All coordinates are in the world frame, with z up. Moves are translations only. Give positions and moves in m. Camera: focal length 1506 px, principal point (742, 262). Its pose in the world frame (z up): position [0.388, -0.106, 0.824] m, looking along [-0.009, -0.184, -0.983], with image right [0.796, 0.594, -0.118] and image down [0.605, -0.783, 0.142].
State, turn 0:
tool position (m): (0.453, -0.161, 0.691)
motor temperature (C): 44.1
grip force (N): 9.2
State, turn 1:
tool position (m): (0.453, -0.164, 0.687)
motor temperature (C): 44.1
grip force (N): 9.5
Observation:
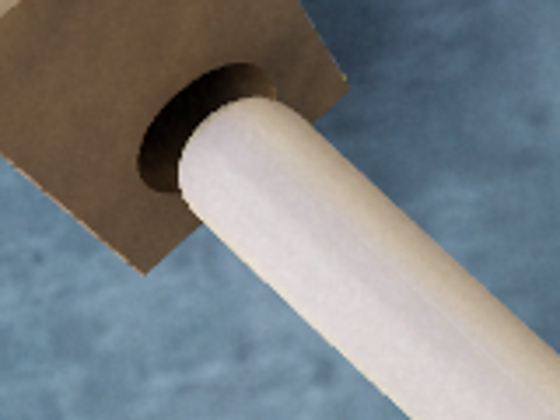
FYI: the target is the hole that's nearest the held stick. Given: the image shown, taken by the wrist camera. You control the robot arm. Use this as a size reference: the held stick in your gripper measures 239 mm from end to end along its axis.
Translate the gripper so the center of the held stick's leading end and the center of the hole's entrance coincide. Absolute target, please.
(0.452, -0.164, 0.686)
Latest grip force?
9.5 N
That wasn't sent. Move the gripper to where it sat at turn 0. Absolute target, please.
(0.453, -0.161, 0.691)
